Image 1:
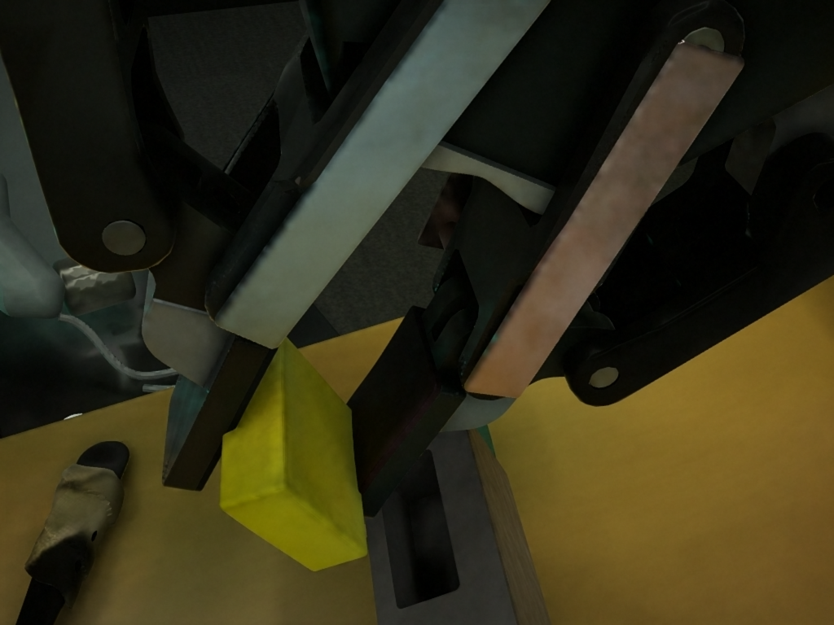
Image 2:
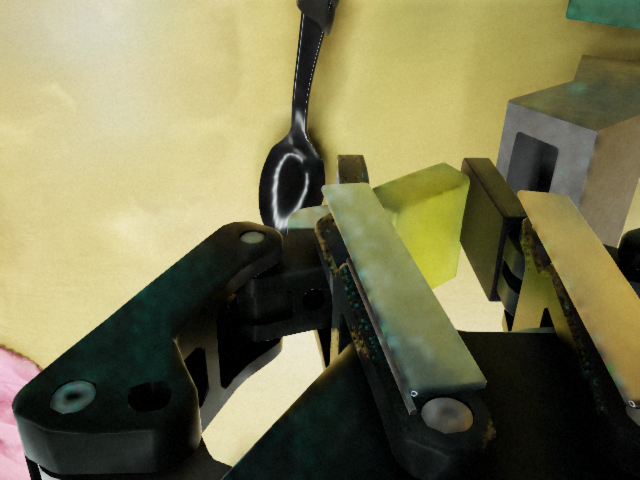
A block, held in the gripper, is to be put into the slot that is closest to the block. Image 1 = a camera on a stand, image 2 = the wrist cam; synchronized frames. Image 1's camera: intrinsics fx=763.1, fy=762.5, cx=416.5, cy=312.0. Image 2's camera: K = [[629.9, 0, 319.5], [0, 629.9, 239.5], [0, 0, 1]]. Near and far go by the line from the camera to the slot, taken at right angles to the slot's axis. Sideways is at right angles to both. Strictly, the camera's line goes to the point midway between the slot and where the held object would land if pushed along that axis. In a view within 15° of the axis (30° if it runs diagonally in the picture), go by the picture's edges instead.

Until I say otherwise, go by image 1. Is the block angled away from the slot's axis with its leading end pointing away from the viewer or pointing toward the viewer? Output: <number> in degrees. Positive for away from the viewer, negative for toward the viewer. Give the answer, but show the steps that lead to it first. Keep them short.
Leading end at [336, 489]
20 mm back along its center line: [281, 438]
If it were straight, that would be at [281, 434]
The difference has a component of 2.5 px toward the viewer
At about 3.89 px/mm, that's 2.5 / 3.89 = 0.6 mm
Its back end leans asin(0.6 / 20) = 2° that way, so its leading end points away from the viewer
Answer: 2
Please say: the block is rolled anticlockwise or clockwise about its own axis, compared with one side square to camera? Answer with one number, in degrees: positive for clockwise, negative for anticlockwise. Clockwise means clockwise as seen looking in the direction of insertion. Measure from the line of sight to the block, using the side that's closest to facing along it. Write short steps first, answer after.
Across its leading end, its midline runs from [309, 499] to [363, 479]
Square to the camera, that would run from [315, 513] to [357, 466]
So it's rolled about 35° clockwise
Answer: 35
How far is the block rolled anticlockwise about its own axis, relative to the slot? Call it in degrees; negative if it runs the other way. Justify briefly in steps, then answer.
Across its leading end, its midline runs from [309, 499] to [363, 479]
Matched to the slot, that would run from [309, 500] to [363, 478]
So it's rolled about 2° clockwise
Answer: -2
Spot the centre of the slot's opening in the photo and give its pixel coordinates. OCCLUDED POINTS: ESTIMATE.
[414, 523]
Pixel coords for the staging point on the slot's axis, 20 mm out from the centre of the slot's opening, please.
[372, 477]
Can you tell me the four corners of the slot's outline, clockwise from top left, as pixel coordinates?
[375, 468], [430, 446], [460, 588], [396, 612]
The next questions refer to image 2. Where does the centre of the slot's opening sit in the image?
[524, 195]
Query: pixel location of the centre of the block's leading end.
[450, 219]
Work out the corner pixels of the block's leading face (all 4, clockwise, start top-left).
[442, 159], [477, 176], [458, 276], [428, 257]
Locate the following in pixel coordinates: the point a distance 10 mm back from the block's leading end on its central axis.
[425, 231]
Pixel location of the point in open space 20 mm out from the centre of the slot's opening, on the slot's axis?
[480, 215]
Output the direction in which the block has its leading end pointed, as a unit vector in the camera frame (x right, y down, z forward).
[0.78, -0.34, 0.52]
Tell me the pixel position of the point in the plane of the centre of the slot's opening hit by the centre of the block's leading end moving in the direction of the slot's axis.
[506, 196]
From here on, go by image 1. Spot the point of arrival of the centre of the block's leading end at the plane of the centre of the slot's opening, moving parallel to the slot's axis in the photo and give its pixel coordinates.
[391, 544]
